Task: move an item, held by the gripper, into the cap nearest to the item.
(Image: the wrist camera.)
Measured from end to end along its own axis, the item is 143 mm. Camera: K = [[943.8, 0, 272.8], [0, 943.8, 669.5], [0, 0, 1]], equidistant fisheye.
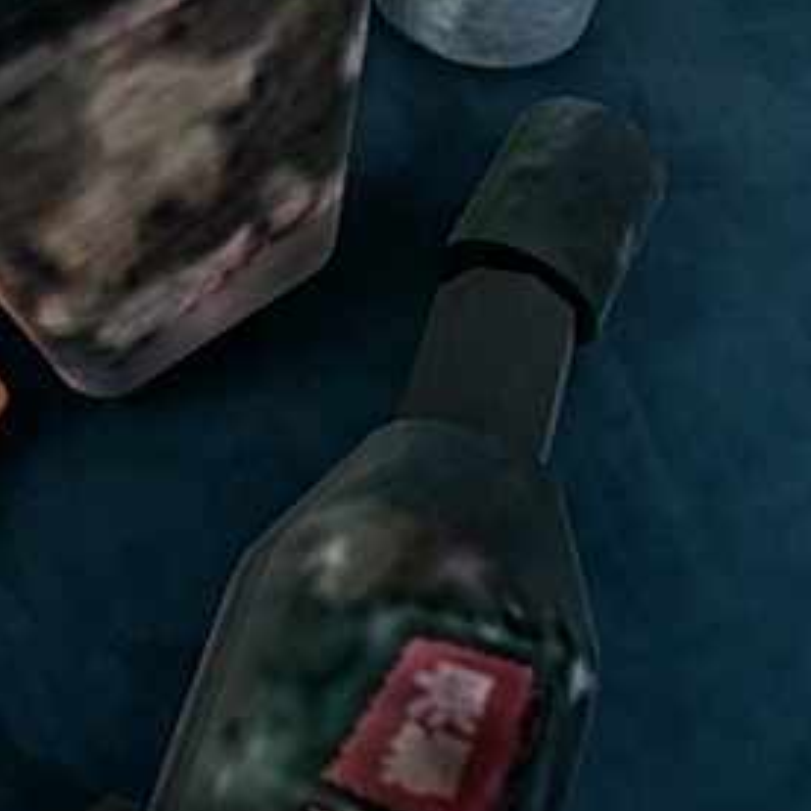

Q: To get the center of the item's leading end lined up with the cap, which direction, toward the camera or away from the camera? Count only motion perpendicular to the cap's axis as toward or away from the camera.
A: away
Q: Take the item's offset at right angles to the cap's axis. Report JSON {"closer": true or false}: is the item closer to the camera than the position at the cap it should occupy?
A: {"closer": true}
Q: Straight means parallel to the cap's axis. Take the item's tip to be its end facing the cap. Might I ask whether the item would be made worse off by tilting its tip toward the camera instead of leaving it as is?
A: No
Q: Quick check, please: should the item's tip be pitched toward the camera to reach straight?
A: Yes
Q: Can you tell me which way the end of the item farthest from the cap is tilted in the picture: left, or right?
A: Right
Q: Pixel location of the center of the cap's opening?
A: (517, 296)
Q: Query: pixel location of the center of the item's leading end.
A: (507, 314)
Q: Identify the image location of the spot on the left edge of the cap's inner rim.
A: (449, 260)
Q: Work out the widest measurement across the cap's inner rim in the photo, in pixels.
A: 152 px
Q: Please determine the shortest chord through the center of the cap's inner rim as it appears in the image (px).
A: 71 px
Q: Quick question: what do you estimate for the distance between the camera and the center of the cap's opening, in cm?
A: 15.3 cm
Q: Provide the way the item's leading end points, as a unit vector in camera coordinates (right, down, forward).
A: [0.32, -0.92, 0.21]
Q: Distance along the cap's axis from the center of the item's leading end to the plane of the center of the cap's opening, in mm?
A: 5.1 mm
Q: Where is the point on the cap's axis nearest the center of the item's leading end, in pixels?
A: (504, 321)
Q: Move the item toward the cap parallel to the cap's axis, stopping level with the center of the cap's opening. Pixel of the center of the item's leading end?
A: (520, 289)
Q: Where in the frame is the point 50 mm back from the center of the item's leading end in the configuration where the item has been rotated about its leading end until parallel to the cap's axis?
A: (353, 597)
